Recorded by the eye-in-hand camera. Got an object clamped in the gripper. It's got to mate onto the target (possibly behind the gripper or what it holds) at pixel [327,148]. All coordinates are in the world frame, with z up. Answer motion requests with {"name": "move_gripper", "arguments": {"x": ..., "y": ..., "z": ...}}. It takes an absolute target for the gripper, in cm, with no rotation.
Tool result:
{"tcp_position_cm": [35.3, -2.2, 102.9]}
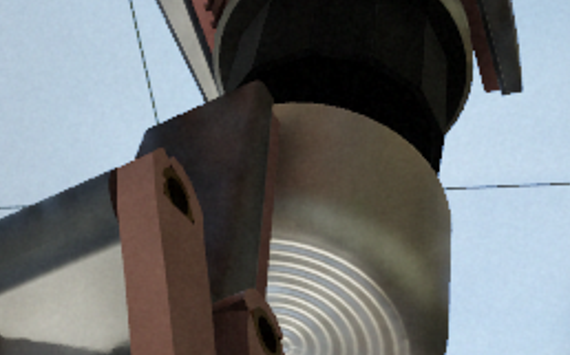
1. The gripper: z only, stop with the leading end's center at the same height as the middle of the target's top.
{"name": "move_gripper", "arguments": {"x": 35.3, "y": -2.2, "z": 101.1}}

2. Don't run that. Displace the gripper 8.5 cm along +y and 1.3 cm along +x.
{"name": "move_gripper", "arguments": {"x": 36.6, "y": 6.3, "z": 102.9}}
